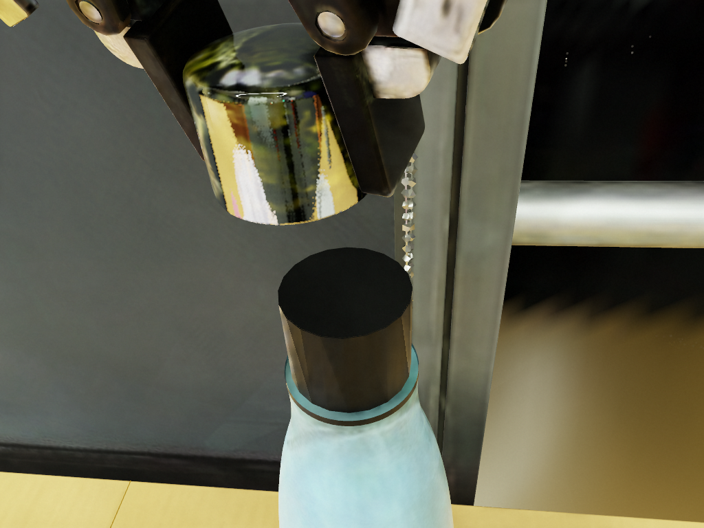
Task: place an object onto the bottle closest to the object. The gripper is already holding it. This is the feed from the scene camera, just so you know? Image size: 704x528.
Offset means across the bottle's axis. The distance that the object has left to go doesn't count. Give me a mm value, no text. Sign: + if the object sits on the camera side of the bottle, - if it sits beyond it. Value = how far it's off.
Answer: -12.2
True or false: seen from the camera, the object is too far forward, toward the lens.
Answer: False
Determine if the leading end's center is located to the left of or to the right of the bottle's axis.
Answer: Left
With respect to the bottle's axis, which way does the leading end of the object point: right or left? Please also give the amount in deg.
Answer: 1° right
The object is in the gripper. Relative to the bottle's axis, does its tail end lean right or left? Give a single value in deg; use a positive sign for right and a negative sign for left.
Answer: -1
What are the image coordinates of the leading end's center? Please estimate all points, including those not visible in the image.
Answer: (296, 177)
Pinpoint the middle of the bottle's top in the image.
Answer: (344, 288)
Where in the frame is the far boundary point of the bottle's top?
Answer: (338, 247)
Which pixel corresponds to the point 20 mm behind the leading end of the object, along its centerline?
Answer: (284, 97)
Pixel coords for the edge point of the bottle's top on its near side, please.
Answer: (352, 337)
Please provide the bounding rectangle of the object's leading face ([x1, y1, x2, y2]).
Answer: [214, 138, 378, 226]
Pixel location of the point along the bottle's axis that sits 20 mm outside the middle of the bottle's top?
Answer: (338, 223)
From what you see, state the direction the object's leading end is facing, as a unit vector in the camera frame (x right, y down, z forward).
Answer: [0.07, 0.76, 0.64]
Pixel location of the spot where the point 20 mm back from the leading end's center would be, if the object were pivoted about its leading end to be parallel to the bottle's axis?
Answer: (285, 97)
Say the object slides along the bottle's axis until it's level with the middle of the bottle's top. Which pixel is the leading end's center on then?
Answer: (308, 261)
